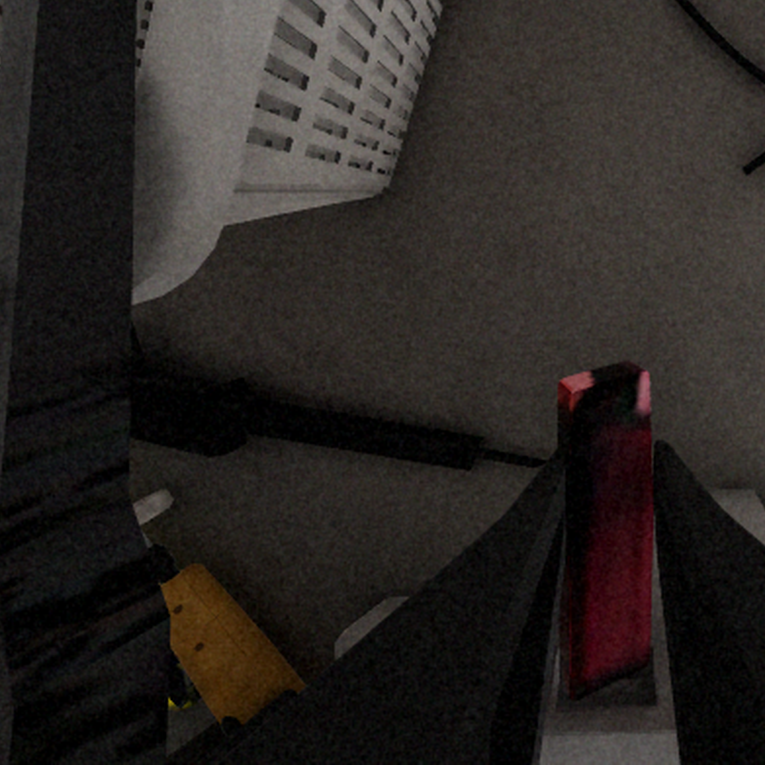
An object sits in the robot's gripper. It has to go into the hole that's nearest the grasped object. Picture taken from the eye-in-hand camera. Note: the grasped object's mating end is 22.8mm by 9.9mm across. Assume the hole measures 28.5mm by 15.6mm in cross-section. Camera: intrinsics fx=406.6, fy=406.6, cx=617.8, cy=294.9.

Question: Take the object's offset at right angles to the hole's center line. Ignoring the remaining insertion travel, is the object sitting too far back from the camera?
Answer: No.

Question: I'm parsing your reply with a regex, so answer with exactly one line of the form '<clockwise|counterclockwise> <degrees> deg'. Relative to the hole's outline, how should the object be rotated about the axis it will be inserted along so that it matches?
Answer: clockwise 25 deg

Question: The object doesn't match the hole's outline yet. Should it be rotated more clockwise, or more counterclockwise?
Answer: It should be rotated more clockwise.

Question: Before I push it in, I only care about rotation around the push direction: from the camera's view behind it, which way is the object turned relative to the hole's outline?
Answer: Counterclockwise

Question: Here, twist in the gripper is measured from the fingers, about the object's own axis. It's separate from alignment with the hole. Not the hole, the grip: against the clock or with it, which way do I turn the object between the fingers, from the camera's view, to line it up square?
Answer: with

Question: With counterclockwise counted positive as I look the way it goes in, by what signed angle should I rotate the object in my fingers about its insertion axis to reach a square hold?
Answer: -24°
